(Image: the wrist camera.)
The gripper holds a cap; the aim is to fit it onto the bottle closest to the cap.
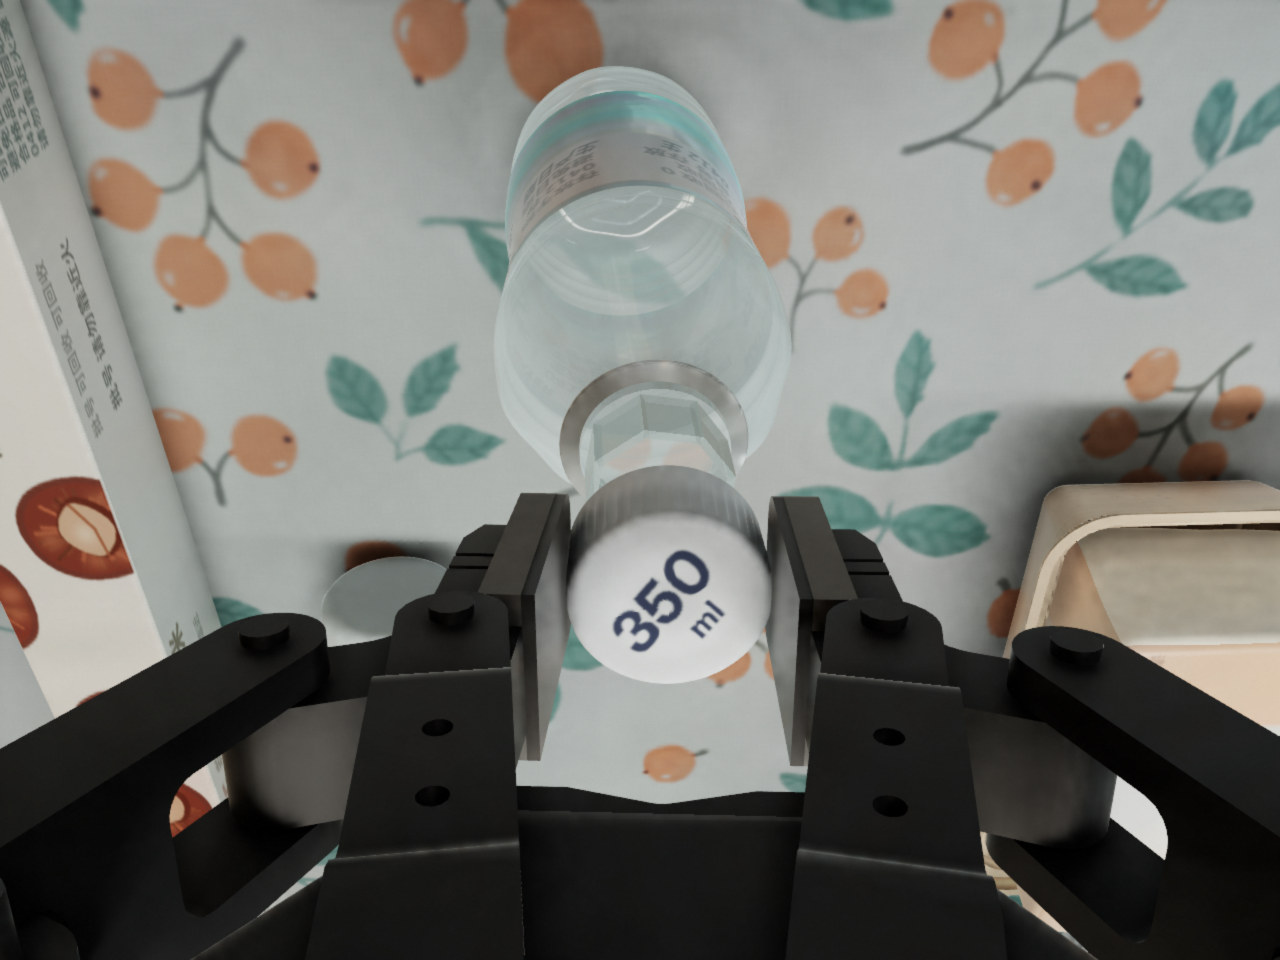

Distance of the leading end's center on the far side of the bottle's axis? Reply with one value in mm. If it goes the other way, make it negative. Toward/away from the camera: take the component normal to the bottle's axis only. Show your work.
Leading end at (665, 551), bottle at (660, 493)
Gap along the axis ≈ 11.5 mm
Pushed straight on, it lands at (659, 507)
Its miss has a component of 13.3 px away from the camera
Scale that way ≈ 5.06 px/mm
Offset = 13.3 / 5.06 = 2.6 mm
Final answer: +2.6
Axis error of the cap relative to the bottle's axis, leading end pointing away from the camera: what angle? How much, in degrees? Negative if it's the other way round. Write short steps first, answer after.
Leading end at (665, 551)
10 mm back along its center line: (668, 586)
If it were straight, that would be at (670, 593)
The difference has a component of 6.5 px towards the camera
At about 5.3 px/mm, that's 6.5 / 5.3 = 1.2 mm
Its rear end leans asin(1.2 / 10) = 7° that way, so its leading end points away from the camera
Final answer: +7
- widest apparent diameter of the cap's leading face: 194 px
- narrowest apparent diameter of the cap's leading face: 165 px
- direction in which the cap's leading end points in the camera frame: [-0.03, -0.46, 0.89]
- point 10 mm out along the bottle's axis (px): (665, 531)
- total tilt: 7°
